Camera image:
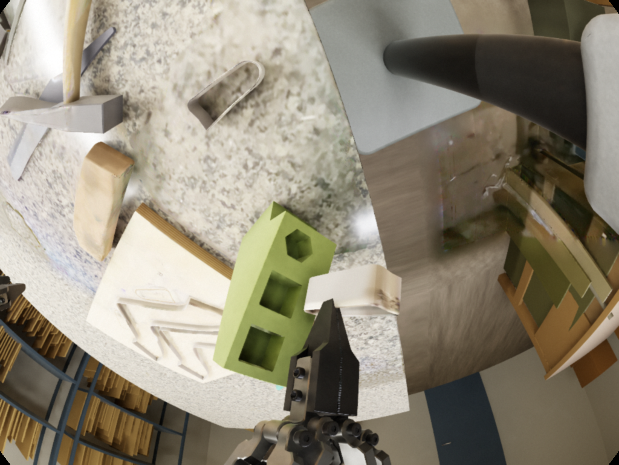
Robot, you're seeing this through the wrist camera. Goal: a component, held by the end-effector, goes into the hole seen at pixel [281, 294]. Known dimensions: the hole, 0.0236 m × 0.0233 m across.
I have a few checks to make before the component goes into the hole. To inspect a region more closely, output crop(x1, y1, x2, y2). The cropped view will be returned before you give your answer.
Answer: crop(240, 170, 470, 400)
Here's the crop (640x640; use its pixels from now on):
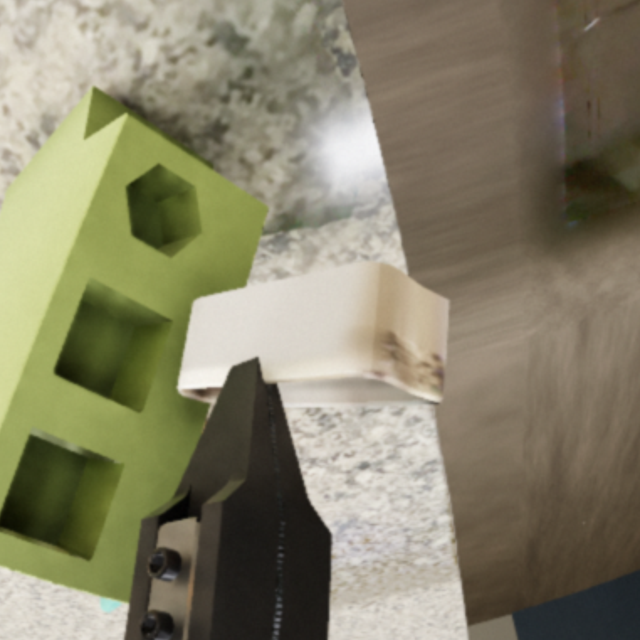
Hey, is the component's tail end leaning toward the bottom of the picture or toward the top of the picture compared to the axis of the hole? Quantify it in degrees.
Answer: 1 degree down
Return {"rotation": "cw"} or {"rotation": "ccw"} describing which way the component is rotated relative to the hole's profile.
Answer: {"rotation": "ccw"}
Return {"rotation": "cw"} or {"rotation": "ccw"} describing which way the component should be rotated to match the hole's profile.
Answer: {"rotation": "cw"}
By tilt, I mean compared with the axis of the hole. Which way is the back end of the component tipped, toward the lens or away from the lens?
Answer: Away from the lens
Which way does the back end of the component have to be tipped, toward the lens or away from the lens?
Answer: Toward the lens
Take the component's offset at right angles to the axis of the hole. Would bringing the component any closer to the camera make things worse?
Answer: No
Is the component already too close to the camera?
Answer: No
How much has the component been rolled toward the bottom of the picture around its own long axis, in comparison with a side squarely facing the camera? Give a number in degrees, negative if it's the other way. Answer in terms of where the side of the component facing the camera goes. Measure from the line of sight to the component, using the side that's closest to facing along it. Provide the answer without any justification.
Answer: -19
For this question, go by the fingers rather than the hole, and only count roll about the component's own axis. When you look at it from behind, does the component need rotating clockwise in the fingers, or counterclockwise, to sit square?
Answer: clockwise
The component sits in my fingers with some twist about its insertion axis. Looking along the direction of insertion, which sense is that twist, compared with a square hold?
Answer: Counterclockwise
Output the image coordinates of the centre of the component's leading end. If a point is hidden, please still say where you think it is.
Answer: [197, 355]
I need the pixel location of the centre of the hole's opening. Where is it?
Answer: [115, 346]
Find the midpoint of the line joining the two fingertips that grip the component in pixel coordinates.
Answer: [252, 338]
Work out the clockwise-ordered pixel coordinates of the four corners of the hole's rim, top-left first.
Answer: [89, 276], [173, 320], [141, 414], [52, 373]
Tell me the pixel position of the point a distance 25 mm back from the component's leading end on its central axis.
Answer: [281, 349]
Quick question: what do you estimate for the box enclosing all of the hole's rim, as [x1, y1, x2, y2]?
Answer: [52, 276, 173, 414]
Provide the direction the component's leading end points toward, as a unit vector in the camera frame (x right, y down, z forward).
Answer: [-0.66, 0.23, 0.72]
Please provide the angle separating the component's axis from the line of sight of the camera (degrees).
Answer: 42
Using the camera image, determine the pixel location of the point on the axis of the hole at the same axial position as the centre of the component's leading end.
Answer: [136, 344]
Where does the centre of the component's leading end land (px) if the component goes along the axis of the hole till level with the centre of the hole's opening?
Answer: [175, 357]
